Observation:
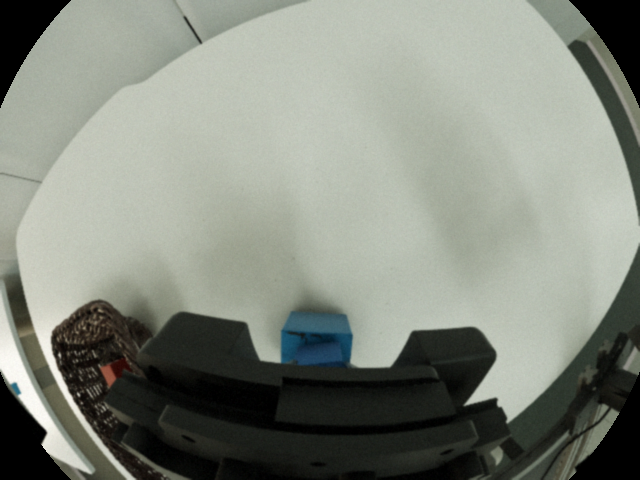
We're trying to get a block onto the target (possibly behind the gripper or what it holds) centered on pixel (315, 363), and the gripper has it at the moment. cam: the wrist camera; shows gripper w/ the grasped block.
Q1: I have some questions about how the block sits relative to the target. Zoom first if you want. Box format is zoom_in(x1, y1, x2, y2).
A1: zoom_in(260, 290, 420, 450)
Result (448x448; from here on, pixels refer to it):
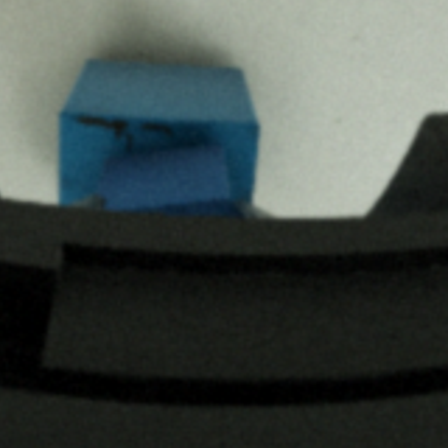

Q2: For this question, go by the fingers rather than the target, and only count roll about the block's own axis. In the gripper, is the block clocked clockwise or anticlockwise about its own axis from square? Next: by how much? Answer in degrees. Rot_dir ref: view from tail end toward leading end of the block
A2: Anticlockwise, 12 degrees

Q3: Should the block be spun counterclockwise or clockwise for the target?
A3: Clockwise

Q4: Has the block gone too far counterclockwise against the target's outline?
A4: Yes

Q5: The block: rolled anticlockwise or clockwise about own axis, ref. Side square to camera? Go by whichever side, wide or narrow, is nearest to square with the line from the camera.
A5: Anticlockwise

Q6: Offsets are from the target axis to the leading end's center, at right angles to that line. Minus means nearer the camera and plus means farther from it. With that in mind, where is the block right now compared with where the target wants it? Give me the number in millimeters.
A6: -2 mm

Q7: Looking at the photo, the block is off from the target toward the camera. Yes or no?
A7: Yes

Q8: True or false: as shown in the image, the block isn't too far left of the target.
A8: True

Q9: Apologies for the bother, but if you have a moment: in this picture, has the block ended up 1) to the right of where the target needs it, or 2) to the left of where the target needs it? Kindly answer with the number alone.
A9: 1
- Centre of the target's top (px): [154, 206]
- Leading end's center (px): [171, 200]
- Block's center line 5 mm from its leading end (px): [171, 210]
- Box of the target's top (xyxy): [57, 111, 261, 286]
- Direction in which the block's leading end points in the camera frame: [0.02, 0.00, 1.00]
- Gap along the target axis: 0 mm
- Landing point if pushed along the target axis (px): [171, 199]
